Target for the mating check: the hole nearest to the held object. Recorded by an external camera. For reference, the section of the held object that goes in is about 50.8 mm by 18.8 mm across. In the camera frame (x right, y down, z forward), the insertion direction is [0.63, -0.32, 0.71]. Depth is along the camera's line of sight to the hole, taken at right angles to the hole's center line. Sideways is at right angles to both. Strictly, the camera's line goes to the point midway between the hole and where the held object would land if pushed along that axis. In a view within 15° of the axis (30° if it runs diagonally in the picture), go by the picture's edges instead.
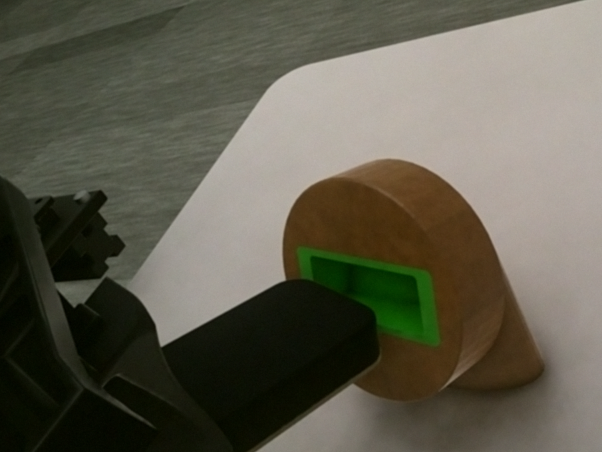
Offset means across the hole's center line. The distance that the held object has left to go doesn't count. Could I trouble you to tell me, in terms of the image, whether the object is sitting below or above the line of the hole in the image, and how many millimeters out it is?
Below, 2.1 mm
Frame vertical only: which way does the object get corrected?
Toward the top
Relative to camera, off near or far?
Far
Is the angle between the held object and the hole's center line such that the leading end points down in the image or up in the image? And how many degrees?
1° up
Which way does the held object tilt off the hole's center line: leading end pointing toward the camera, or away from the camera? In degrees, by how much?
6° toward
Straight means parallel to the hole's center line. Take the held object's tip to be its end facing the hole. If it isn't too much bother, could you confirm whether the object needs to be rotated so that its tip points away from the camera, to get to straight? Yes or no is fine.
Yes
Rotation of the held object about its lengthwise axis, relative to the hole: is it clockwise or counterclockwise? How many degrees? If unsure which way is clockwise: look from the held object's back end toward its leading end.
8° clockwise
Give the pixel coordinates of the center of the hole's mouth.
x=363, y=293
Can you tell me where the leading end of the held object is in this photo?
x=344, y=311
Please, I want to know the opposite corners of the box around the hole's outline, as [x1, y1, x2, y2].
[308, 254, 424, 336]
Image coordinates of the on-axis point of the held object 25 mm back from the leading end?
x=293, y=343
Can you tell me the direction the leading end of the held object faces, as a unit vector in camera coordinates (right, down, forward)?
[0.68, -0.38, 0.63]
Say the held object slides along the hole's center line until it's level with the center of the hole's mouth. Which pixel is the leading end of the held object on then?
x=359, y=302
